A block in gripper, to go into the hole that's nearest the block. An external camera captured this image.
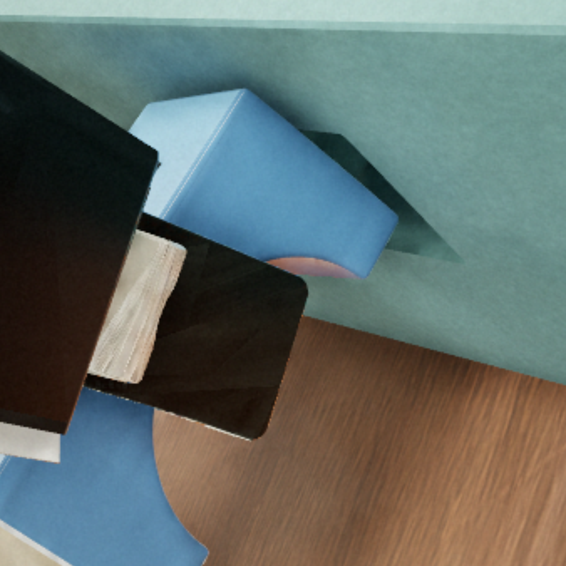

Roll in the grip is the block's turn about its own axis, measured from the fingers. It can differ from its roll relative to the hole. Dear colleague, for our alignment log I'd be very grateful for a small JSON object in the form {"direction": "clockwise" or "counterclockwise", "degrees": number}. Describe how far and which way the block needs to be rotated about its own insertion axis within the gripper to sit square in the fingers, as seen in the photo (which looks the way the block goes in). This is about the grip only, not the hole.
{"direction": "clockwise", "degrees": 11}

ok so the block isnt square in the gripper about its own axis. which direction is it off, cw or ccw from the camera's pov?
ccw

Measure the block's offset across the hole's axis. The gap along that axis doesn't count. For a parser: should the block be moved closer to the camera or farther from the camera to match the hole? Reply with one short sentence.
It should be moved farther from the camera.

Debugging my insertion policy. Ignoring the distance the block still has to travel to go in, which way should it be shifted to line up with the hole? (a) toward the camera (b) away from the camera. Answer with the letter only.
b

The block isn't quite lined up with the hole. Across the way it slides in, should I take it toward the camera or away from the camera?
away

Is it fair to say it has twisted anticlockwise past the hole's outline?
Yes

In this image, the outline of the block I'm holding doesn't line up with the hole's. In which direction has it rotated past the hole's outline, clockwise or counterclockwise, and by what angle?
Counterclockwise, 11°.

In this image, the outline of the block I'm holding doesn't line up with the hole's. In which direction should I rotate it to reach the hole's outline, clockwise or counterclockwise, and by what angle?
Clockwise, 11°.

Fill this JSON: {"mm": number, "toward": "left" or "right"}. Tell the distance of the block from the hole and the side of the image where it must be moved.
{"mm": 9.8, "toward": "right"}

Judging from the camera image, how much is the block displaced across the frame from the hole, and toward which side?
9.8 mm toward the left

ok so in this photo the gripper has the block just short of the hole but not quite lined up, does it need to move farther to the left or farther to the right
farther to the right
